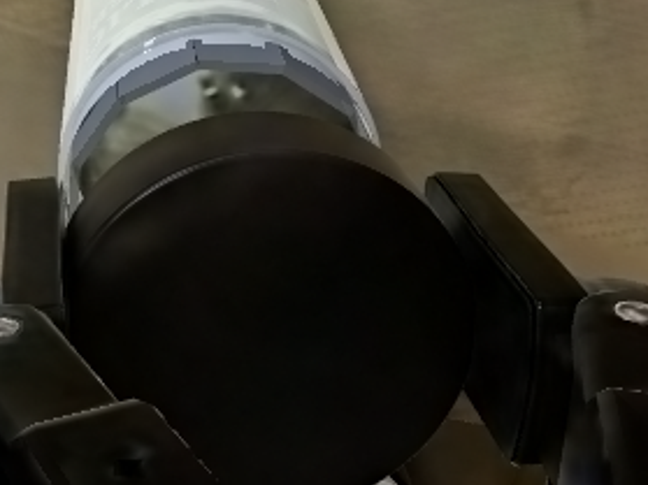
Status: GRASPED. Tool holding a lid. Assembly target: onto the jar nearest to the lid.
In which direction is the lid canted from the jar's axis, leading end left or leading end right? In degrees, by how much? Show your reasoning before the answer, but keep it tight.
Leading end at (248, 292)
10 mm back along its center line: (263, 331)
If it were straight, that would be at (258, 332)
The difference has a component of 5.5 px right
At about 8.14 px/mm, that's 5.5 / 8.14 = 0.7 mm
Its back end leans asin(0.7 / 10) = 4° that way, so its leading end points left
Answer: 4° left
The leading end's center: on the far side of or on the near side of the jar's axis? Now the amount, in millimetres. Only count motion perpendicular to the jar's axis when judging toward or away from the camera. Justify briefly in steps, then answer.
Leading end at (248, 292), jar at (227, 212)
Gap along the axis ≈ 15.6 mm
Pushed straight on, it lands at (236, 238)
Its miss has a component of 27.2 px to the far side
Scale that way ≈ 6.29 px/mm
Offset = 27.2 / 6.29 = 4.3 mm
Answer: 4.3 mm to the far side
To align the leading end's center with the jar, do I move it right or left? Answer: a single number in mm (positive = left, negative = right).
+0.4
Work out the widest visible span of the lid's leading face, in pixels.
397
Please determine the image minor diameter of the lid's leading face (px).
343
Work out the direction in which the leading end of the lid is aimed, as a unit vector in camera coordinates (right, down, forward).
[-0.04, -0.34, 0.94]
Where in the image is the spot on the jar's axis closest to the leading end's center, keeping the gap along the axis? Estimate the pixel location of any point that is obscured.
(239, 264)
